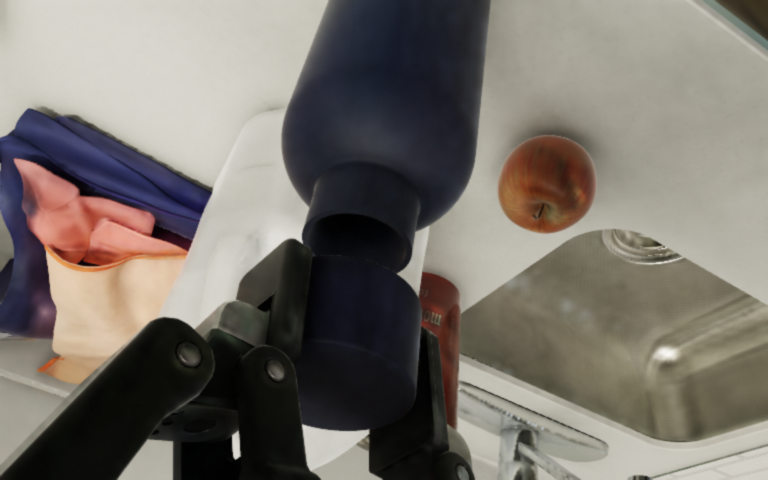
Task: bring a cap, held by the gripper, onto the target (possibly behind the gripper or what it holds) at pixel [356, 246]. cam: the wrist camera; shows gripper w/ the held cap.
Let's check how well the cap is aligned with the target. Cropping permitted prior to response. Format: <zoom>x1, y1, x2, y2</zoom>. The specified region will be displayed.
<zoom>30, 20, 490, 480</zoom>
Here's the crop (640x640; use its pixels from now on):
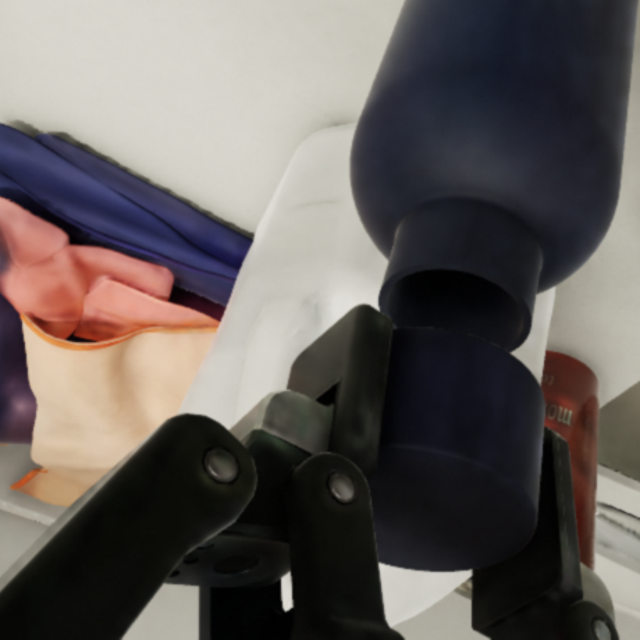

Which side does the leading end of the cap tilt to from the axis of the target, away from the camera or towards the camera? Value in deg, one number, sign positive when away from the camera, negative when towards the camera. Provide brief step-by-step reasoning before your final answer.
Leading end at (436, 397)
20 mm back along its center line: (420, 485)
If it were straight, that would be at (415, 489)
The difference has a component of 4.4 px towards the camera
At about 2.49 px/mm, that's 4.4 / 2.49 = 1.8 mm
Its rear end leans asin(1.8 / 20) = 5° that way, so its leading end points away from the camera
So: 5

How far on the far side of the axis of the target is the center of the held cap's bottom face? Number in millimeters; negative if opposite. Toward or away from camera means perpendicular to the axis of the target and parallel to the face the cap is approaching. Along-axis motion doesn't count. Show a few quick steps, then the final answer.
Leading end at (436, 397), target at (454, 315)
Gap along the axis ≈ 34.3 mm
Pushed straight on, it lands at (466, 266)
Its miss has a component of 50.1 px towards the camera
Scale that way ≈ 2.76 px/mm
Offset = 50.1 / 2.76 = 18.2 mm
So: -18.2

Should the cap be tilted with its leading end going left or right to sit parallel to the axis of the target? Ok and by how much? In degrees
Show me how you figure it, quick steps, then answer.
Leading end at (436, 397)
20 mm back along its center line: (420, 485)
If it were straight, that would be at (415, 489)
The difference has a component of 4.5 px right
At about 5.54 px/mm, that's 4.5 / 5.54 = 0.8 mm
Its rear end leans asin(0.8 / 20) = 2° that way, so its leading end points left
So: right, 2°

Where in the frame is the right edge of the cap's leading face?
(543, 417)

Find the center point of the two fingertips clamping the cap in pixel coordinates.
(437, 390)

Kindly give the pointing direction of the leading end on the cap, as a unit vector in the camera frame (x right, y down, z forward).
[0.10, -0.72, 0.68]

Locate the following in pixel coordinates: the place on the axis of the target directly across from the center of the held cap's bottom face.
(425, 441)
